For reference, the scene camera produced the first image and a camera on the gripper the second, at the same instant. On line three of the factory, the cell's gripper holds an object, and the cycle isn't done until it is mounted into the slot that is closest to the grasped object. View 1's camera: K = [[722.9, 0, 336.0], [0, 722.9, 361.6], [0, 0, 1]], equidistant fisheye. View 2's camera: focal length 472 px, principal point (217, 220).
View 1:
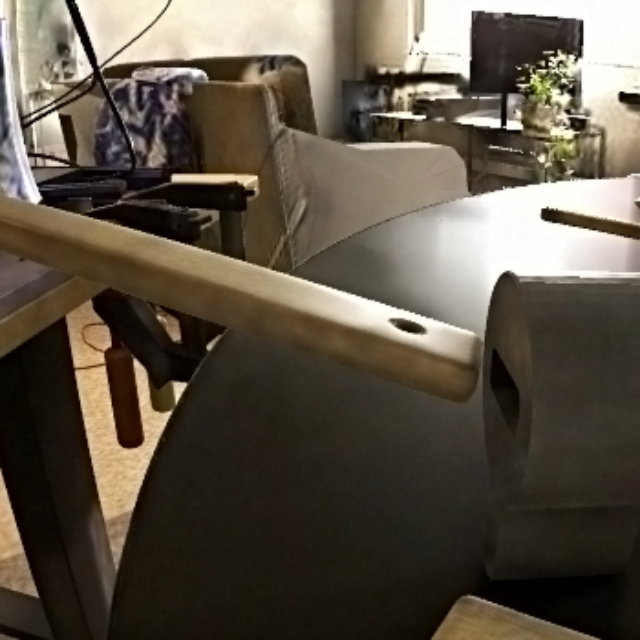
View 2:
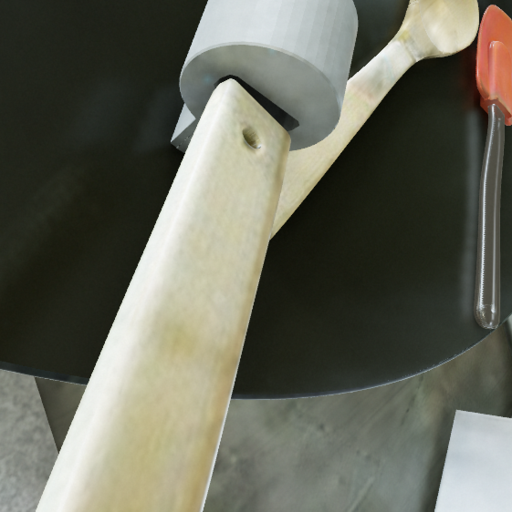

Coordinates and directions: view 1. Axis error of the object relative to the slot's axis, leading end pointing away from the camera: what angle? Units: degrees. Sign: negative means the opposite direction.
-5
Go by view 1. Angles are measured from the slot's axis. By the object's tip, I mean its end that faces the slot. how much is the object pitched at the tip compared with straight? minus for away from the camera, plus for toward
+5°
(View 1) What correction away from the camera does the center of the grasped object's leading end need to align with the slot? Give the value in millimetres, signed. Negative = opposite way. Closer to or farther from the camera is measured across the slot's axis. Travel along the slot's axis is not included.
-0.8
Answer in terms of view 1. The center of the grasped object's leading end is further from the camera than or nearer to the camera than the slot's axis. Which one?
Further
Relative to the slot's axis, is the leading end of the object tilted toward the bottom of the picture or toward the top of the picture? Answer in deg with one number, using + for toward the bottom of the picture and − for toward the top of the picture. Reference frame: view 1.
17
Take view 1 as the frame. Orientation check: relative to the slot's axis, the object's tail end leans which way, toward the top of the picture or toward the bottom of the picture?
Up
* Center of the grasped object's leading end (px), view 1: (478, 370)
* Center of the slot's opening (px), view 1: (503, 389)
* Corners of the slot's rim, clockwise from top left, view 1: (492, 342), (520, 394), (515, 444), (489, 385)
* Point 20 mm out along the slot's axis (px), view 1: (403, 390)
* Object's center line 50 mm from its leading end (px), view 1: (242, 298)
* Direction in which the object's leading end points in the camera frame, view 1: [0.95, 0.29, -0.11]
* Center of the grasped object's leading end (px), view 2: (254, 111)
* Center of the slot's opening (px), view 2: (257, 105)
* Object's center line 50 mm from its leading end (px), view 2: (206, 246)
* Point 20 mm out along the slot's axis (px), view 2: (240, 163)
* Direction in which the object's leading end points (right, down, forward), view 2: [0.25, -0.72, 0.65]
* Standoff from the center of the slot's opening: 4.9 mm
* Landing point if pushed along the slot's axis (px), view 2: (258, 97)
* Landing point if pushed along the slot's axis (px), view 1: (502, 370)
